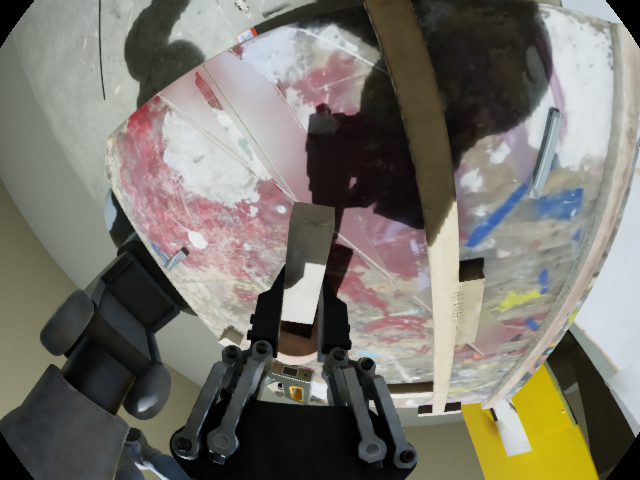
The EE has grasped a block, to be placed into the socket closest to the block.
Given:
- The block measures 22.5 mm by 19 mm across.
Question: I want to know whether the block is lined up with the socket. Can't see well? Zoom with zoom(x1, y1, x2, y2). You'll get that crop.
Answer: zoom(210, 200, 390, 380)
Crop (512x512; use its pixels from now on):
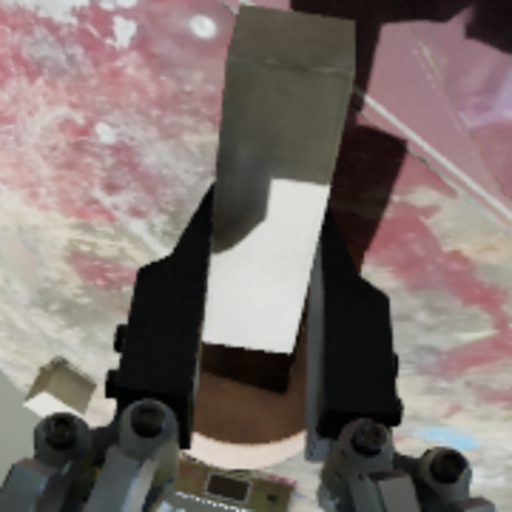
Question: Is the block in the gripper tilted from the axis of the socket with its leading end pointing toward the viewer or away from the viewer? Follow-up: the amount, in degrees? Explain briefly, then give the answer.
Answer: Leading end at (250, 318)
50 mm back along its center line: (272, 174)
If it were straight, that would be at (265, 227)
The difference has a component of 57.7 px away from the viewer
At about 4.21 px/mm, that's 57.7 / 4.21 = 13.7 mm
Its back end leans asin(13.7 / 50) = 16° that way, so its leading end points toward the viewer
So: 16° toward
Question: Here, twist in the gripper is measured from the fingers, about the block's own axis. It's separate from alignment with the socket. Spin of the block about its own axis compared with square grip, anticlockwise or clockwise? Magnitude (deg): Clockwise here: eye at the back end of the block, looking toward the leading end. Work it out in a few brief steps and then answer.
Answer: Across its leading end, its midline runs from (207, 312) to (294, 324)
Square in the fingers, that would run from (207, 313) to (294, 322)
So it's rolled about 3° clockwise
So: 3° clockwise
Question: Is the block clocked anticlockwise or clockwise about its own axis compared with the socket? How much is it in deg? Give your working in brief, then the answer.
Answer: Across its leading end, its midline runs from (207, 312) to (294, 324)
Matched to the socket, that would run from (209, 307) to (293, 329)
So it's rolled about 9° anticlockwise
So: 9° anticlockwise
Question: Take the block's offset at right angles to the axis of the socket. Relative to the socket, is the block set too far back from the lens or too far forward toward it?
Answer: Too far back from the lens, 4.5 mm.
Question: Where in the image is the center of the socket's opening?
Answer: (246, 339)
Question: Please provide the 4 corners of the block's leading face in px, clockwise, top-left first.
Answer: (212, 284), (296, 296), (292, 354), (202, 341)
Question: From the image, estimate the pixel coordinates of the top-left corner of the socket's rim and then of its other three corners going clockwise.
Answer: (209, 285), (307, 314), (285, 395), (182, 365)
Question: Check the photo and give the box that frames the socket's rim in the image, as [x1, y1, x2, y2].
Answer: [182, 285, 307, 395]
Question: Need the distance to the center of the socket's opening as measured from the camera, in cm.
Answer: 19.2 cm
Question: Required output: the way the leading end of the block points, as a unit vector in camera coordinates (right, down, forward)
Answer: [-0.15, 0.79, 0.59]
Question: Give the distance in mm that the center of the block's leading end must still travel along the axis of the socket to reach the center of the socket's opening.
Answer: 4.1 mm
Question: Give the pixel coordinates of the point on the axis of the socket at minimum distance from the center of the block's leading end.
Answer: (246, 334)
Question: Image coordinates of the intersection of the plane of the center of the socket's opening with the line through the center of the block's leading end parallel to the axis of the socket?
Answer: (250, 324)
